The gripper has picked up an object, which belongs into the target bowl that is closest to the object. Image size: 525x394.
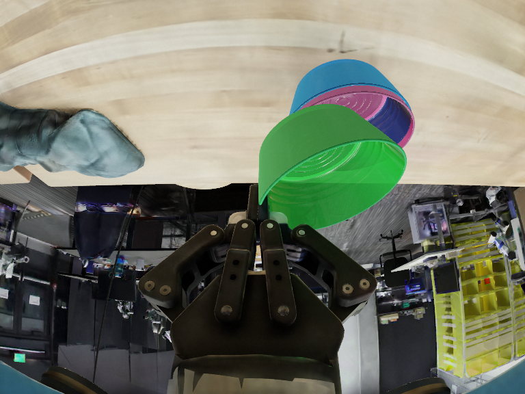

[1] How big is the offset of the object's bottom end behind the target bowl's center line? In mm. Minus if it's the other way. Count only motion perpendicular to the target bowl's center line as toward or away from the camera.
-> -17.1
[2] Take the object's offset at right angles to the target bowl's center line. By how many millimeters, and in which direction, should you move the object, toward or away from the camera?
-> 17.1 mm away from the camera
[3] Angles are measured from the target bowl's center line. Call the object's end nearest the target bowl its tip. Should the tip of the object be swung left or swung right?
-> It should be swung right.
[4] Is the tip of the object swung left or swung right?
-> It's swung left.
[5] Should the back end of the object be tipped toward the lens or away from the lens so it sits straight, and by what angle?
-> Away from the lens, 2.5°
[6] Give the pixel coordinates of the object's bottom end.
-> (313, 145)
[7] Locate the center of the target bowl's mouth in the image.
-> (352, 139)
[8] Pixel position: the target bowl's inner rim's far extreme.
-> (353, 169)
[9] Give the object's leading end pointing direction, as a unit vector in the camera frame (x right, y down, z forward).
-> [-0.24, -0.83, 0.50]
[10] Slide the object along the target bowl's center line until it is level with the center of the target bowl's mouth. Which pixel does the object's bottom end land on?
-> (311, 134)
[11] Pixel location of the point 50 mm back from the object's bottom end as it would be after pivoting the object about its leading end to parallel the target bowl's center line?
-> (319, 201)
